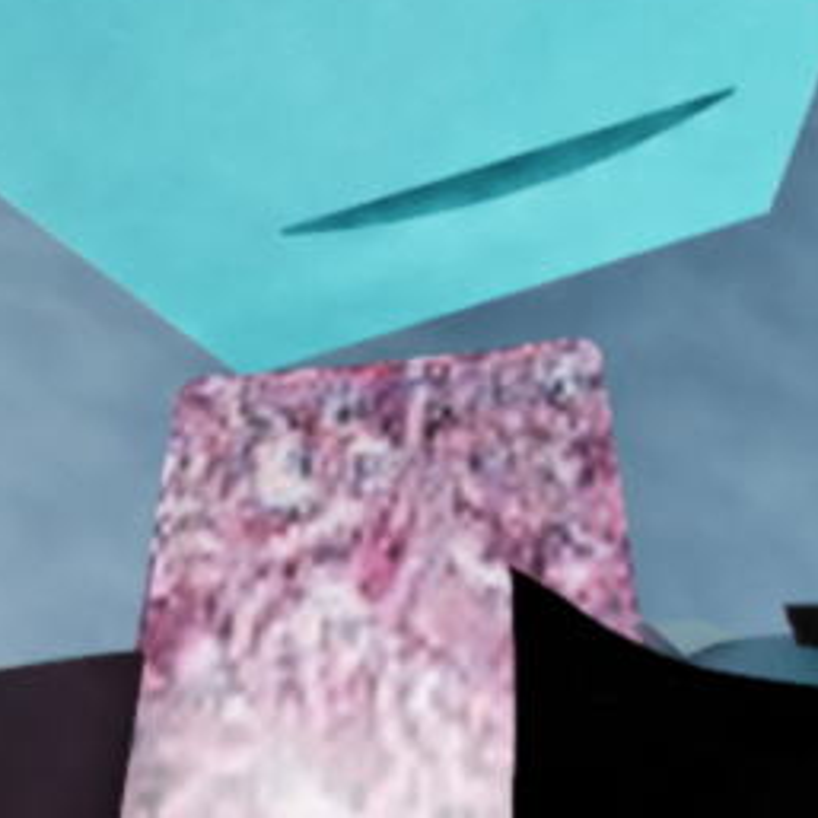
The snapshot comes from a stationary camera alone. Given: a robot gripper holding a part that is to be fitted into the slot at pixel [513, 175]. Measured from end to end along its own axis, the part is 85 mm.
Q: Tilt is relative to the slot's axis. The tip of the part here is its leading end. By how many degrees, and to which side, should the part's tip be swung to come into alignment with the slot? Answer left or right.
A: 12 degrees, left

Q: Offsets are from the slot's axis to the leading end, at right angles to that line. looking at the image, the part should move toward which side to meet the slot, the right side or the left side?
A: the right side

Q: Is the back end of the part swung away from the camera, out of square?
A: Yes

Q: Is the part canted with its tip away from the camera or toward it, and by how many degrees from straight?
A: Tip toward the camera, 6°

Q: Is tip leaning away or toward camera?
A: toward

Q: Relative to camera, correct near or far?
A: Near

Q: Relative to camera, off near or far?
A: Far

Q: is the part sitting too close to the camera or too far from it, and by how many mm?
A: too far from the camera, 12 mm
